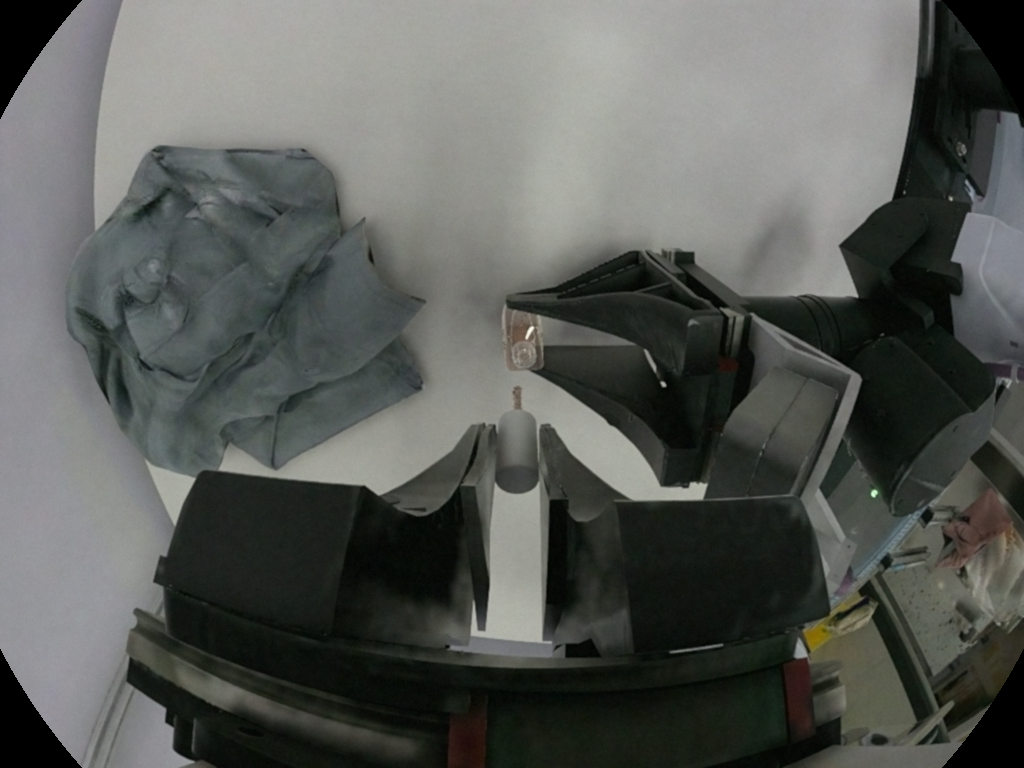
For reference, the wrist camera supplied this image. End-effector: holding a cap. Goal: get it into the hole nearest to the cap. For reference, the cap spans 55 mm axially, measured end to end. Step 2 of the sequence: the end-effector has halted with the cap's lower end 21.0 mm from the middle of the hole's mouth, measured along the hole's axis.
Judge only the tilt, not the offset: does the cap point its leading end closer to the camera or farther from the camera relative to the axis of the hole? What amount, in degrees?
Closer, 4 deg
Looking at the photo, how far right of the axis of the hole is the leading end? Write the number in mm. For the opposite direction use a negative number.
-3.2
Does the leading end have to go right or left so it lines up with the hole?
Right
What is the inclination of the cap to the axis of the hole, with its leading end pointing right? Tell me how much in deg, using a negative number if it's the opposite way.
0
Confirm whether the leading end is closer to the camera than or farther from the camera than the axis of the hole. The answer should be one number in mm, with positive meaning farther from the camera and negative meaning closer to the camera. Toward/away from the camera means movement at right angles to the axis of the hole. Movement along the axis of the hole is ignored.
4.0
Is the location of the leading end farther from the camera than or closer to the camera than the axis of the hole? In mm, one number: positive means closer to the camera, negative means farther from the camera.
-4.0
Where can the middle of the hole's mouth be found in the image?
(524, 358)
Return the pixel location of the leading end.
(517, 388)
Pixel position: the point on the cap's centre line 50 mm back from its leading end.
(516, 472)
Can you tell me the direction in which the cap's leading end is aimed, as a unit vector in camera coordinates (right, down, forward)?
[0.02, -0.55, 0.84]
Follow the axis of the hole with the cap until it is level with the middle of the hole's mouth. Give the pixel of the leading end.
(517, 366)
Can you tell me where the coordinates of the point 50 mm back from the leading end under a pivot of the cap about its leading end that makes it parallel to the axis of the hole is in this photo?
(517, 465)
